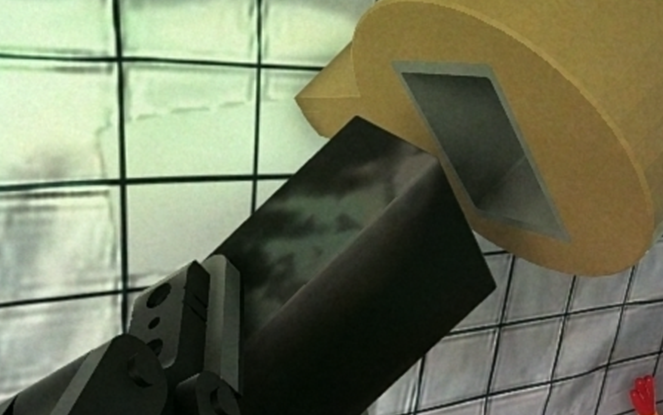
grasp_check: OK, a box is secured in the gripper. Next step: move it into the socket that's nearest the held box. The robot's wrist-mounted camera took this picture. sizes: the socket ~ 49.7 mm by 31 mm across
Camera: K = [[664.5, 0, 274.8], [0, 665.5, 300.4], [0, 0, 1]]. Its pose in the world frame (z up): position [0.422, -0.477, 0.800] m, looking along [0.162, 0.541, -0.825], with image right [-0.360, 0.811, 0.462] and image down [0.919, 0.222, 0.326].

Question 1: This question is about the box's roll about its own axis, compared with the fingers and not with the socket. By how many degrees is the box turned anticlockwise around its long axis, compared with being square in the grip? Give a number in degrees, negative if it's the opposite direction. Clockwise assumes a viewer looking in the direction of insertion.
-10
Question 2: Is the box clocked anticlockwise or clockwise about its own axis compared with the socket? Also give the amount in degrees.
clockwise, 10 degrees
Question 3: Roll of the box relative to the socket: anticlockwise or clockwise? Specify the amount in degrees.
clockwise, 10 degrees
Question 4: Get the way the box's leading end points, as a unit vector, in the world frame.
[-0.89, 0.45, 0.11]
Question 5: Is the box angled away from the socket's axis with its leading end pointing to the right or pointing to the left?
right
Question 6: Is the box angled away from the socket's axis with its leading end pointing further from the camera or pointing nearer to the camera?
nearer
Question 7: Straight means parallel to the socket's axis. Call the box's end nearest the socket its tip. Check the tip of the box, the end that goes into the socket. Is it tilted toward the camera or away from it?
Toward the camera
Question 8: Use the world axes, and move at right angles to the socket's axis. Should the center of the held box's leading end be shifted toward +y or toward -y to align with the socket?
+y
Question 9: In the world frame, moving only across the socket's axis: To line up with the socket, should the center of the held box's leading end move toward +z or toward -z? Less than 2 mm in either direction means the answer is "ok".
-z
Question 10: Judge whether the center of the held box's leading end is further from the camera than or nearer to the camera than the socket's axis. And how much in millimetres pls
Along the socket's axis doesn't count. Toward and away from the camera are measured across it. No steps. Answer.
nearer, 6.8 mm
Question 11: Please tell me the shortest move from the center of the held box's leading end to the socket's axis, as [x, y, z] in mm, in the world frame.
[2.1, 4.1, -5.1]
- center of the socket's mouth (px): (481, 153)
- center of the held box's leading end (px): (431, 202)
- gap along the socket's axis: 21.2 mm
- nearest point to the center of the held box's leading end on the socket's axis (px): (426, 211)
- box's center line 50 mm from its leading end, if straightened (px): (288, 353)
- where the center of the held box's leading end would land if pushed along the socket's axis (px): (489, 141)
